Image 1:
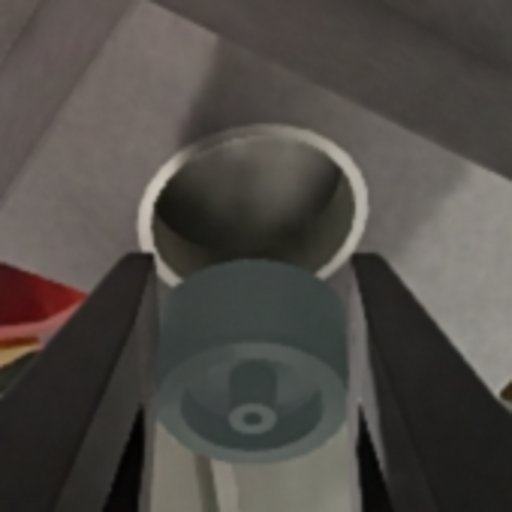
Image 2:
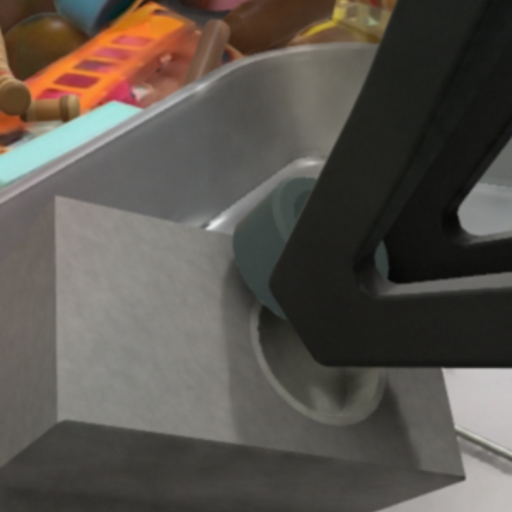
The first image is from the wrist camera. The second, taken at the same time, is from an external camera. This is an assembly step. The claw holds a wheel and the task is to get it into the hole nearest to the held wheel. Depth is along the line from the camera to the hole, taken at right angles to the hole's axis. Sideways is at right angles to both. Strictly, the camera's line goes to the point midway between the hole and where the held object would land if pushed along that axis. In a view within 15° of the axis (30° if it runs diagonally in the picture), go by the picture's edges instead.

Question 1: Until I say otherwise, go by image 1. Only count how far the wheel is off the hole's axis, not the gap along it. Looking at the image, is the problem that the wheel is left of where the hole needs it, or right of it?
It's left of it.
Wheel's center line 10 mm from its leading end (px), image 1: (252, 398)
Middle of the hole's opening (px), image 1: (254, 219)
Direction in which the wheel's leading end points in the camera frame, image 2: [-0.45, 0.54, 0.72]
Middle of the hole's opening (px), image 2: (319, 347)

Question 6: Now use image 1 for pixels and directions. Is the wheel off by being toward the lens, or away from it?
Away from the lens, 12.1 mm.

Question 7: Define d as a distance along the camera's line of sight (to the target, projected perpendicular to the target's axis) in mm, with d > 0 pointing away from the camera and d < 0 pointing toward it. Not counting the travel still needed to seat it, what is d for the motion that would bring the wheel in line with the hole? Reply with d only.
-12.1
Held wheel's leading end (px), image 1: (253, 322)
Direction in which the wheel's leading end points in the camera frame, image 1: [-0.01, -0.57, 0.82]

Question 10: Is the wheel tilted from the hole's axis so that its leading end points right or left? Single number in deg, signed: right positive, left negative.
9

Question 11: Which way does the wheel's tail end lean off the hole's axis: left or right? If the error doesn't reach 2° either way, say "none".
Left
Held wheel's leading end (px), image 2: (286, 271)

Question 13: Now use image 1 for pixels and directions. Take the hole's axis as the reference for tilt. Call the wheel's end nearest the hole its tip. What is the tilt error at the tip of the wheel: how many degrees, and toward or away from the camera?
2° toward the camera

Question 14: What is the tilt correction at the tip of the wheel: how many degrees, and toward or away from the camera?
2° away from the camera
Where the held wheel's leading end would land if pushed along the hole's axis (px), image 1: (250, 305)
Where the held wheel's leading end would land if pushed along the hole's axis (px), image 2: (275, 279)
